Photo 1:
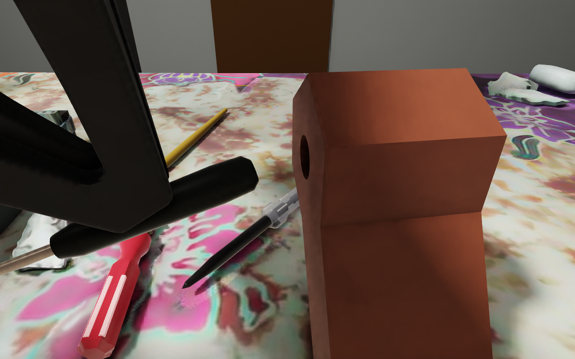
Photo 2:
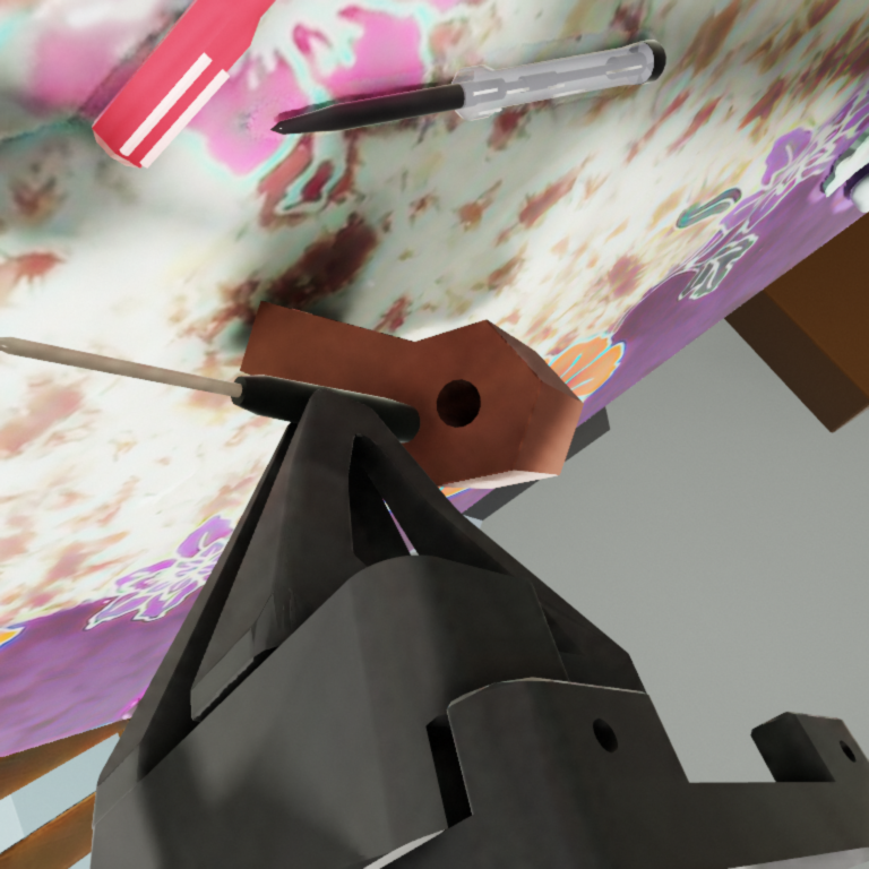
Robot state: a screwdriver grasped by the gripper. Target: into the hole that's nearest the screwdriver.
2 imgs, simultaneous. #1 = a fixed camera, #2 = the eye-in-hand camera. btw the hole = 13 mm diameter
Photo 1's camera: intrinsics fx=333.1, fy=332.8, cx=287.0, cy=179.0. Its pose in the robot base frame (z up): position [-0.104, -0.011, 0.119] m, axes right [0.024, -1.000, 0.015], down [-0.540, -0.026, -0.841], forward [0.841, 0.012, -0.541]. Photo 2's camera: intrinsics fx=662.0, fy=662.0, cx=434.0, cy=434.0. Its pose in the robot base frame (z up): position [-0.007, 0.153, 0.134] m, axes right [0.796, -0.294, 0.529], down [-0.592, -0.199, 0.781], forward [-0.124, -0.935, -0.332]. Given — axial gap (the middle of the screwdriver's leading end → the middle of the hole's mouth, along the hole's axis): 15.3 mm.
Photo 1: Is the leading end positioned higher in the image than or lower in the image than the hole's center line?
Lower

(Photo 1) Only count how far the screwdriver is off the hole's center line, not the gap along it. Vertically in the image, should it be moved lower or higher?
Higher

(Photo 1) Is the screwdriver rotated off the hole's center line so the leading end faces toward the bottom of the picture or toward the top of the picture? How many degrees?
Up, 17°

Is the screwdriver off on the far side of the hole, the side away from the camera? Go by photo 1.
No

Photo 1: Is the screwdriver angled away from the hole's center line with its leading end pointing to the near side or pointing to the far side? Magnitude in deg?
Far side, 4°

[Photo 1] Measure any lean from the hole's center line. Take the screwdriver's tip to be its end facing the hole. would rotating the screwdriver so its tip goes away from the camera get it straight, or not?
no
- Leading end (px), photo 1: (254, 170)
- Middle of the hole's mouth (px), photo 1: (304, 157)
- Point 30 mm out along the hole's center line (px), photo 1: (199, 164)
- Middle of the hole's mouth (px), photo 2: (458, 403)
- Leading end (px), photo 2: (411, 425)
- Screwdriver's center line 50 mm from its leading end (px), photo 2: (233, 389)
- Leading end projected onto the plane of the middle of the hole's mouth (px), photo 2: (438, 430)
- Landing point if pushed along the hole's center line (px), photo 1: (312, 166)
